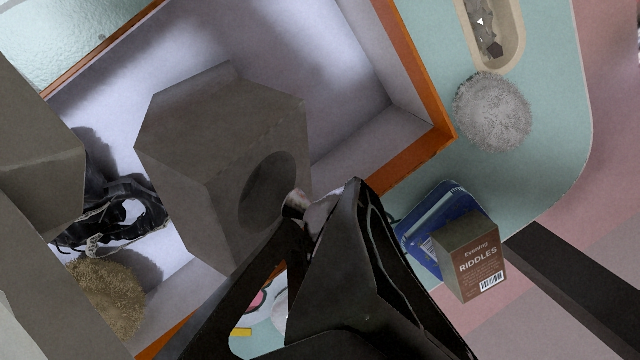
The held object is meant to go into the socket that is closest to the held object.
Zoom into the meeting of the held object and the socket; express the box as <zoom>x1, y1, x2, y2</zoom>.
<zoom>190, 120, 360, 290</zoom>
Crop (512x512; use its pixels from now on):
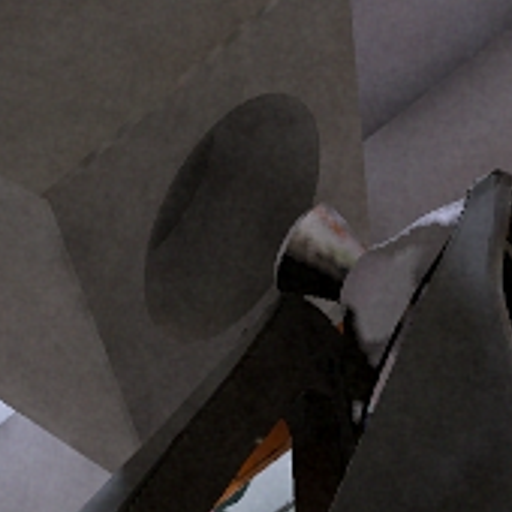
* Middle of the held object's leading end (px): [299, 244]
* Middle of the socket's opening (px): [239, 219]
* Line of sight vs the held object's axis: 70 deg
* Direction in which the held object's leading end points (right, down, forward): [-0.85, -0.44, 0.30]
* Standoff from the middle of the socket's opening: 9.3 mm
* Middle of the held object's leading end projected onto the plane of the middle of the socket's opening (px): [243, 216]
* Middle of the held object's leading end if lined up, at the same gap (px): [295, 247]

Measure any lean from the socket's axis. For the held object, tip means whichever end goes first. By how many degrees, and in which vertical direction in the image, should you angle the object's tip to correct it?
2° down

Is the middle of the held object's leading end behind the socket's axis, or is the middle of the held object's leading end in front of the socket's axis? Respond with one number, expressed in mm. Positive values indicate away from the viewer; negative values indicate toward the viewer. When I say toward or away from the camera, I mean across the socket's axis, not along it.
0.5

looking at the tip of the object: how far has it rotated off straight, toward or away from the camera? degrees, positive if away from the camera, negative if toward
-7°

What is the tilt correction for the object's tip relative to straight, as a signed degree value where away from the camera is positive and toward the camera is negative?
+7°
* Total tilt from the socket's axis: 8 deg
